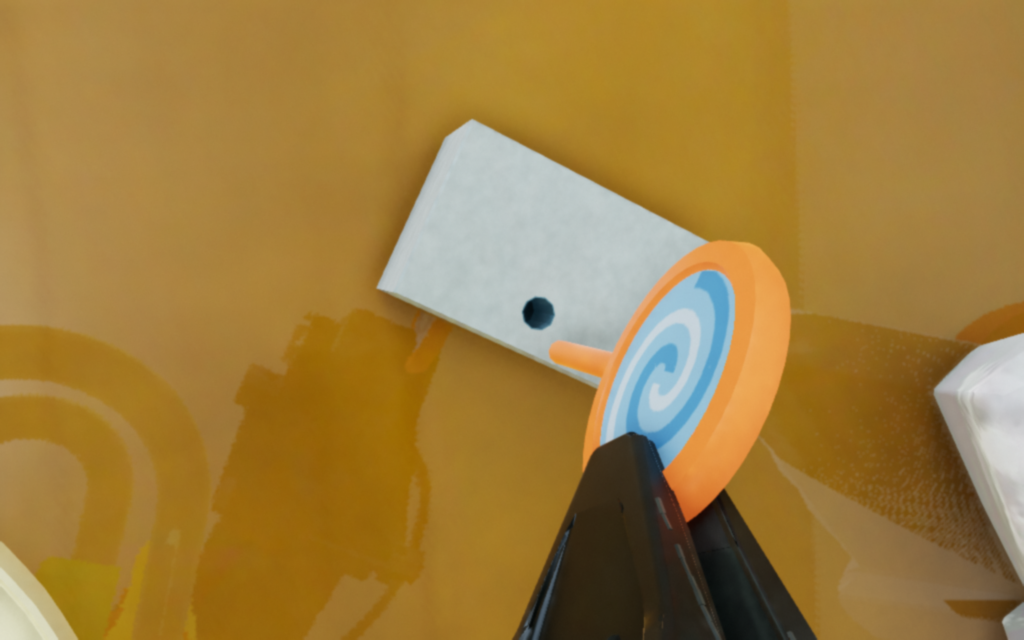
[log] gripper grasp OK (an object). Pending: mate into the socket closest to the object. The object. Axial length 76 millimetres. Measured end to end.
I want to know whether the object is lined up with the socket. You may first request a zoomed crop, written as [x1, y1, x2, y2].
[460, 270, 640, 450]
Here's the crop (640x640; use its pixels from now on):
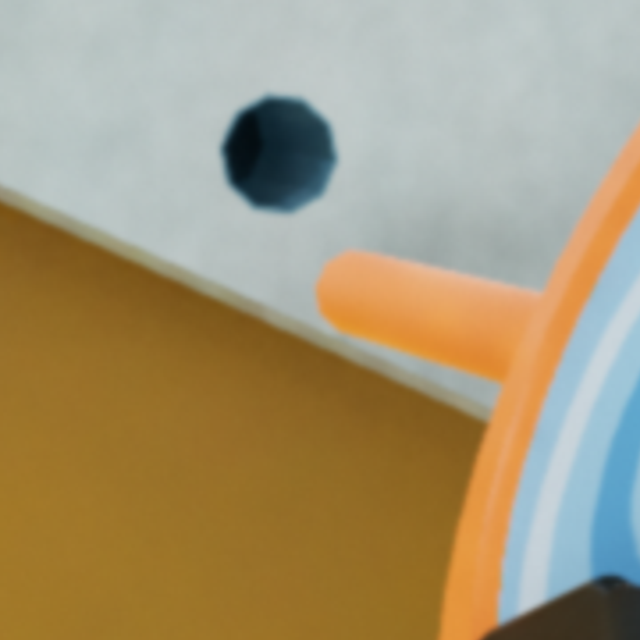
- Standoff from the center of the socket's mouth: 10 mm
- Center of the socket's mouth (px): (279, 154)
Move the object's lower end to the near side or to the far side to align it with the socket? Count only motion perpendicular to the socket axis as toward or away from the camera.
Near side
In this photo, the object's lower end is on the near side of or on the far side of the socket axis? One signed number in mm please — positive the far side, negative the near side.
3
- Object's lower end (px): (349, 290)
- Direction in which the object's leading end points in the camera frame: [-0.25, -0.05, 0.97]
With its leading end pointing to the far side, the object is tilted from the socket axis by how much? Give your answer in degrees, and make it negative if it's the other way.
0
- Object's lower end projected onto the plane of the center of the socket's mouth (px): (297, 274)
